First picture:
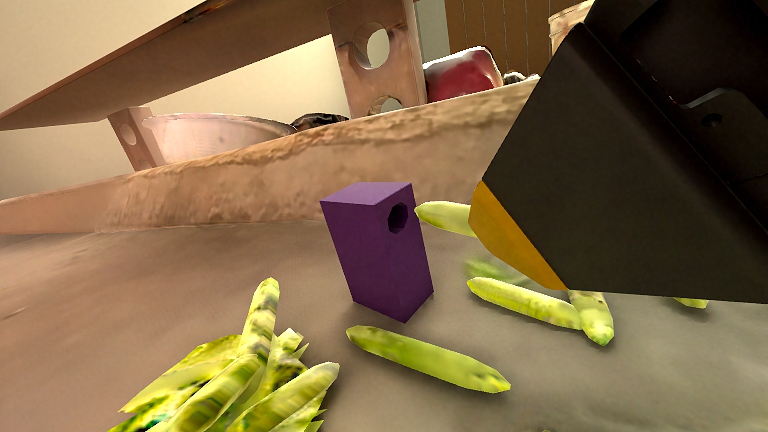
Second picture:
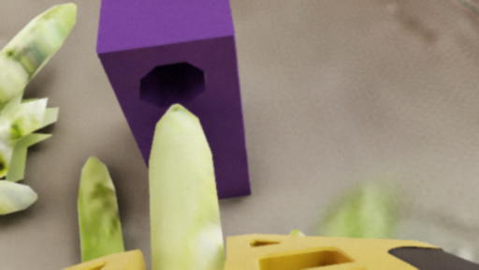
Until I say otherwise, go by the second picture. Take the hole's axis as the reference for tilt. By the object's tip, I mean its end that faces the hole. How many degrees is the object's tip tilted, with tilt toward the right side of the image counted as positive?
-2°
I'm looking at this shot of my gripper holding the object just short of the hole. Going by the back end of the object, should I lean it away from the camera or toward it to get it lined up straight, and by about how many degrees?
Toward the camera, 7°
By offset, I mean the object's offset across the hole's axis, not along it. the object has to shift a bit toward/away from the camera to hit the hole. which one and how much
away, 5 mm
